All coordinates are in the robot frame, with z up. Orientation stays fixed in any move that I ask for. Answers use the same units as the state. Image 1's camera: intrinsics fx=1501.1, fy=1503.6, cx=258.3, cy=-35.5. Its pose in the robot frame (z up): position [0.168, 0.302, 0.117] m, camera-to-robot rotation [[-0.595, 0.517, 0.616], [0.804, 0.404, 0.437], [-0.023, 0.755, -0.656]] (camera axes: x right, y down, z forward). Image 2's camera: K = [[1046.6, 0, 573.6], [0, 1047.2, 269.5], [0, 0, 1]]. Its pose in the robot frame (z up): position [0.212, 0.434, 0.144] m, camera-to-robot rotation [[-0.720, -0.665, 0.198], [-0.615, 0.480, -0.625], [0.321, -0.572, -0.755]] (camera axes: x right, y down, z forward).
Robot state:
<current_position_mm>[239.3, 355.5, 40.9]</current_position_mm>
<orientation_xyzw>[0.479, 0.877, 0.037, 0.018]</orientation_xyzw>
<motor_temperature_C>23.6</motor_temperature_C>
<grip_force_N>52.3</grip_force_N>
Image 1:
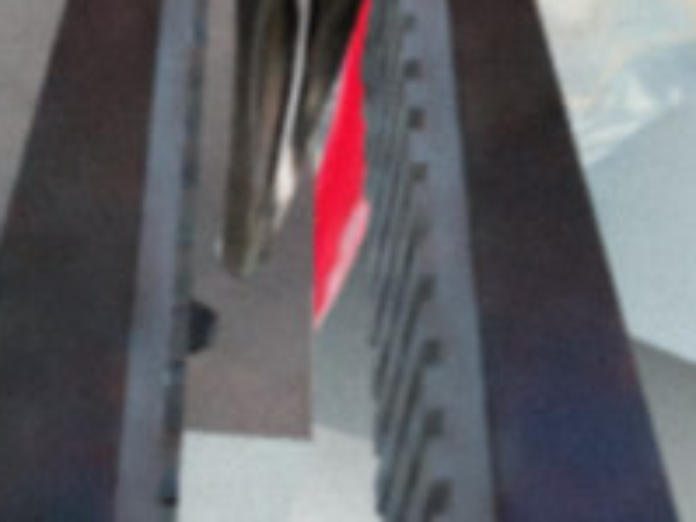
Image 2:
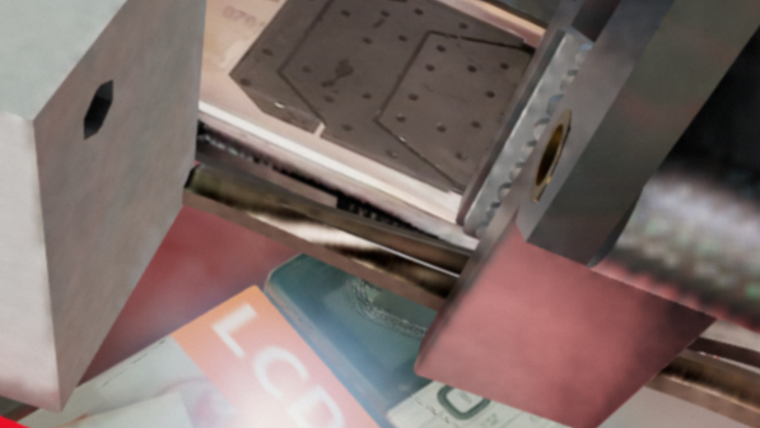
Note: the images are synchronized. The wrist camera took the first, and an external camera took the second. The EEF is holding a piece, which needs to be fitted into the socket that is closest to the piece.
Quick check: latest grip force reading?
52.3 N

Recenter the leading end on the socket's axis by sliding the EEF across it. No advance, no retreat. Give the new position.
[241.9, 351.0, 41.9]
